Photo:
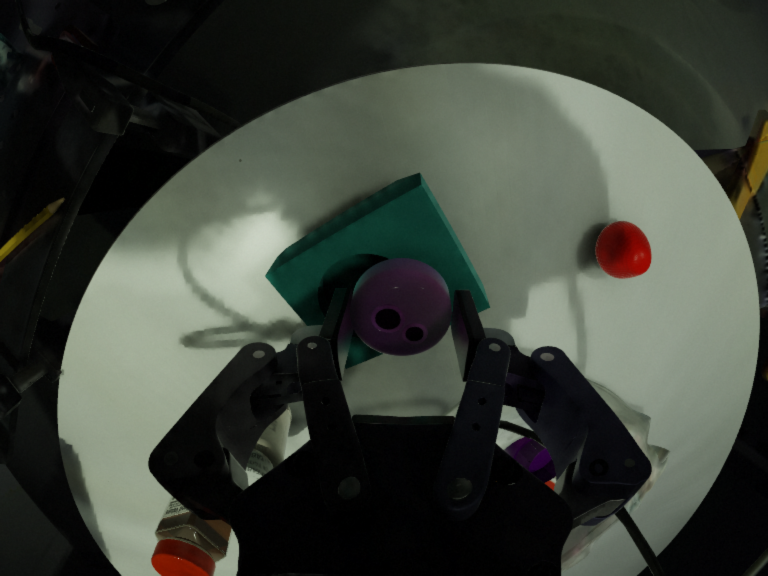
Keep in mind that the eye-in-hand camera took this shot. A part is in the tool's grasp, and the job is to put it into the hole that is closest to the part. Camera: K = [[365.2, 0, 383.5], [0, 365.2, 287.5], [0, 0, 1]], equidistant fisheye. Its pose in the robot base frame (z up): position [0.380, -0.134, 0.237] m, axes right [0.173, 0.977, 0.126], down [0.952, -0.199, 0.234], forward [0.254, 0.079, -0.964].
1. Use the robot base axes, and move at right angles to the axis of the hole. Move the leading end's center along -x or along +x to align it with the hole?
+x
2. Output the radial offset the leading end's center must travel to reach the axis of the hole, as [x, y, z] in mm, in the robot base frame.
[2.8, -16.9, -5.1]
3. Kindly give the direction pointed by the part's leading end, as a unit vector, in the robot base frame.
[-0.27, 0.22, -0.94]
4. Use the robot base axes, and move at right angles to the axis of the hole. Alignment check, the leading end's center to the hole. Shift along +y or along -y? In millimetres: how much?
16.9 mm -y
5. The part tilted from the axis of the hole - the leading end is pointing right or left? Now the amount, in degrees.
1° left
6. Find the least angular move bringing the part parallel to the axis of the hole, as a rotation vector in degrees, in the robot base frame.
[1, 1, 0]
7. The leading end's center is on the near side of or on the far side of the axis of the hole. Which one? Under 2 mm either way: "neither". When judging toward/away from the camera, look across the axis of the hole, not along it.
Near side
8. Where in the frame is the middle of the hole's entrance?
(367, 299)
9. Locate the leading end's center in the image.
(400, 300)
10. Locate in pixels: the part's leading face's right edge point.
(448, 305)
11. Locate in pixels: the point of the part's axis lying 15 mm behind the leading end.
(400, 319)
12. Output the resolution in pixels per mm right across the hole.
2.0
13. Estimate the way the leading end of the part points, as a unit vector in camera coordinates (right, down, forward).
[0.05, -0.52, 0.85]
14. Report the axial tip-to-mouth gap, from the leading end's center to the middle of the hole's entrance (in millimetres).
9.1
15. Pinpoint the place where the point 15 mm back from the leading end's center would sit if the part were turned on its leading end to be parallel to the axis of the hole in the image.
(399, 320)
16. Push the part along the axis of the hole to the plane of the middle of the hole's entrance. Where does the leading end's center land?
(401, 290)
